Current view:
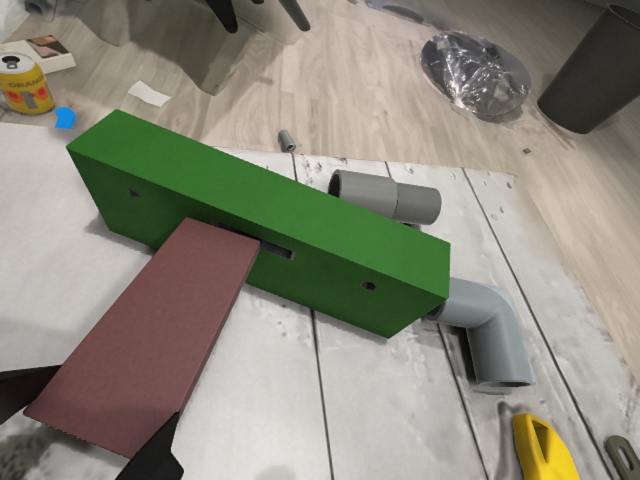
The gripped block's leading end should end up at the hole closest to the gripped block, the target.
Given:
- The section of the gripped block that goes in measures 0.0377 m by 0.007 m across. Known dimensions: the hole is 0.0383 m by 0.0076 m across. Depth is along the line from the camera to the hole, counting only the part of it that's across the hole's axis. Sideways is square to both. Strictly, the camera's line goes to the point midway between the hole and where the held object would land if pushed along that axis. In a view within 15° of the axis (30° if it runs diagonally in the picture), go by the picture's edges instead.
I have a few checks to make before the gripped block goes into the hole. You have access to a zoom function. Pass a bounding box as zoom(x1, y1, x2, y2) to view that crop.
zoom(0, 150, 330, 480)
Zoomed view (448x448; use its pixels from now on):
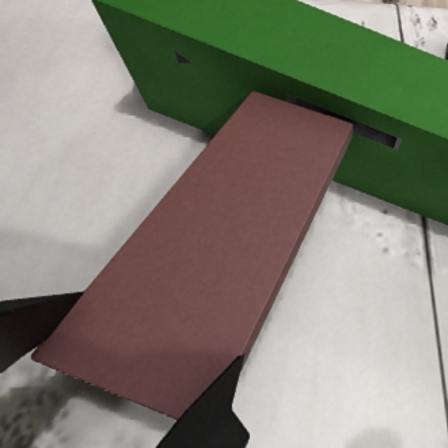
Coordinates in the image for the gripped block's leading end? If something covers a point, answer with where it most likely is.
(303, 112)
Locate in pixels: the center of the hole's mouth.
(343, 122)
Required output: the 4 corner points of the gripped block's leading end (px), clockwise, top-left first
(252, 89), (354, 123), (353, 135), (256, 102)
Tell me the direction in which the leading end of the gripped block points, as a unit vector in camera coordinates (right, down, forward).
[0.27, -0.74, 0.62]
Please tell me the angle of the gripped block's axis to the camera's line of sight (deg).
58.2 degrees
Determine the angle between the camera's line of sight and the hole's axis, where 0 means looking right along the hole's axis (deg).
58.3 degrees
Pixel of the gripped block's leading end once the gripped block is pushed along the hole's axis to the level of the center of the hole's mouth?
(306, 108)
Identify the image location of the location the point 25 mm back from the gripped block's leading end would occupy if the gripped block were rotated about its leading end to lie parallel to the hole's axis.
(265, 173)
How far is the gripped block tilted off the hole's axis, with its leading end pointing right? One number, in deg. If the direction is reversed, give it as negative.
0.5
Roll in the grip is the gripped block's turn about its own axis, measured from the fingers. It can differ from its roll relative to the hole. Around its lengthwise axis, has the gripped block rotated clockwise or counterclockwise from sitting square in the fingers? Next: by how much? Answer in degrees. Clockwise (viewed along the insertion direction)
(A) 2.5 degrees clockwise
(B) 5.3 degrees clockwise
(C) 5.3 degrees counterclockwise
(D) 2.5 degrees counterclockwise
C
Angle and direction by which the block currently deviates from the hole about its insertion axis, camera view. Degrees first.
5.2° counterclockwise
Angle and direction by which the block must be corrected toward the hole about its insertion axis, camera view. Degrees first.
5.2° clockwise
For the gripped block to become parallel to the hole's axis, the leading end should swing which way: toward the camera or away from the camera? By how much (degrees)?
Toward, 1.4 degrees
